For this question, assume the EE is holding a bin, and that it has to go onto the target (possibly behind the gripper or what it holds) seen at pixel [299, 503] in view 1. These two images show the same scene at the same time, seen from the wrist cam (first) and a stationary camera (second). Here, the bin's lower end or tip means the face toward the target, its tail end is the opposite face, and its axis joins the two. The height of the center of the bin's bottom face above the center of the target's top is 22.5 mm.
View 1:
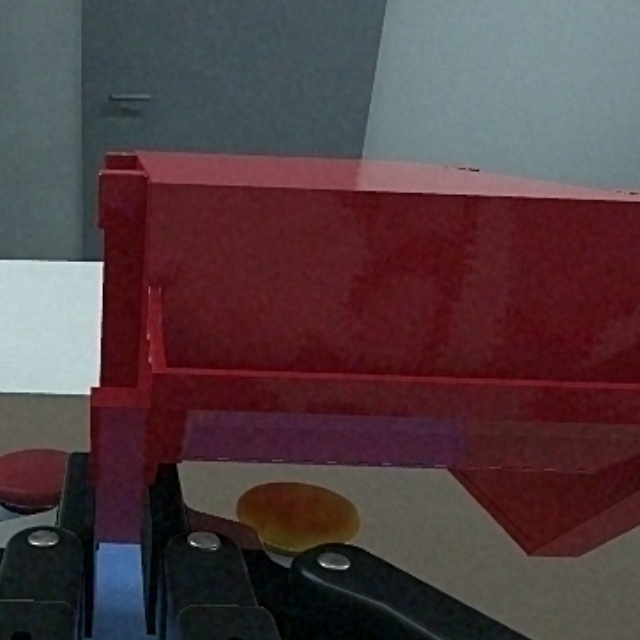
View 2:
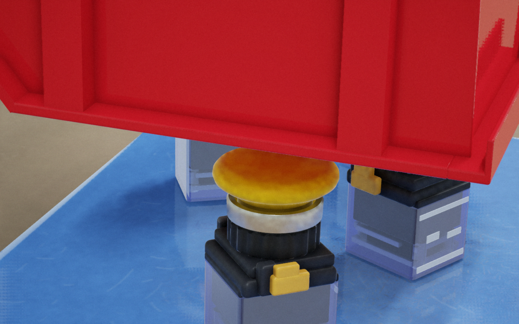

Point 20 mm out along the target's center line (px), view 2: x=277, y=101
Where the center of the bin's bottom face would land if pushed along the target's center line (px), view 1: x=268, y=499

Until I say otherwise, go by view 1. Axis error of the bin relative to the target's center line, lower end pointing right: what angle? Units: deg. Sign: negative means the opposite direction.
-1
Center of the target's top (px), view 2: x=275, y=161
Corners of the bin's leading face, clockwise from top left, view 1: x=102, y=362, x=382, y=371, x=580, y=560, x=91, y=545
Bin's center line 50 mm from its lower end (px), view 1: x=302, y=267
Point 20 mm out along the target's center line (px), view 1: x=308, y=446
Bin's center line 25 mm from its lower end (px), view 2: x=298, y=8
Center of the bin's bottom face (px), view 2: x=295, y=85
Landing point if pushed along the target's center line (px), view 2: x=293, y=152
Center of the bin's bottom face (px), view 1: x=277, y=434

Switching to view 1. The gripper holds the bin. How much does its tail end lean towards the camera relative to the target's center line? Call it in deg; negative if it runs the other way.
-1

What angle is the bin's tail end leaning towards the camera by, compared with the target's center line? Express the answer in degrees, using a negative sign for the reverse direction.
-1

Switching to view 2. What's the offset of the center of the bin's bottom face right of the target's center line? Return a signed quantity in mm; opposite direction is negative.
5.3

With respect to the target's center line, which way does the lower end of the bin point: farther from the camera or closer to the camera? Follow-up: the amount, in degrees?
Farther, 1°
